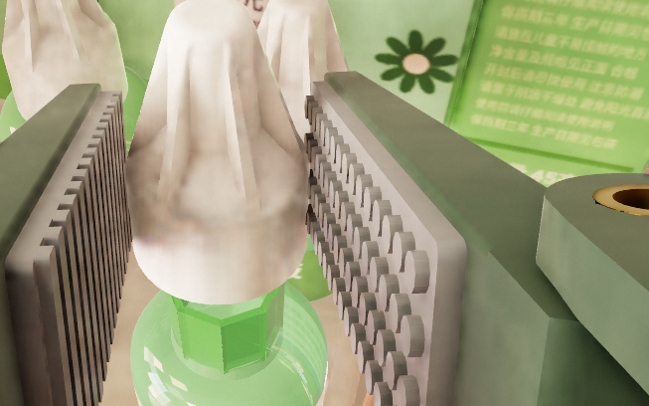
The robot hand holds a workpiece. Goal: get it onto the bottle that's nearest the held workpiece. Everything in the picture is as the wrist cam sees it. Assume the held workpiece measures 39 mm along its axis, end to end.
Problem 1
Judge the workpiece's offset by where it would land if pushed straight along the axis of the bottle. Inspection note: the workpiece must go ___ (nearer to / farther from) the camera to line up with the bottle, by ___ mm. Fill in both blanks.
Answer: Farther from, 5 mm
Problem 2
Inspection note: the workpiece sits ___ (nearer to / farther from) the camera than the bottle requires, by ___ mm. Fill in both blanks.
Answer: Nearer to, 5 mm
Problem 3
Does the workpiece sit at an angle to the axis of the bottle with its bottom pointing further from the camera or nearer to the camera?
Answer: Nearer
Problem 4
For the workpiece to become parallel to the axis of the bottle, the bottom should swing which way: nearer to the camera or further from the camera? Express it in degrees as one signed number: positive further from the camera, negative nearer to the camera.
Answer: 4.7
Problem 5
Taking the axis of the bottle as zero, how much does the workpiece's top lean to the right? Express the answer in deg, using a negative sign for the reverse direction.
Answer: 0.6
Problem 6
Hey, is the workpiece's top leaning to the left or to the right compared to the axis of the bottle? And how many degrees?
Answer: Right, 0.6°
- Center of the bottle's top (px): (223, 274)
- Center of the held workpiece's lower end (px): (219, 237)
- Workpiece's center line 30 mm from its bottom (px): (212, 77)
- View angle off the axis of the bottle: 35.7°
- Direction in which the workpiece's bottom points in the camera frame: [0.06, 0.61, 0.79]
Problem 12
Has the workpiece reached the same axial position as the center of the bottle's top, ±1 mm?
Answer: No
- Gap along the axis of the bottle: 17 mm
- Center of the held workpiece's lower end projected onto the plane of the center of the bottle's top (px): (223, 300)
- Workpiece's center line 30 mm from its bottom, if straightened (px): (210, 89)
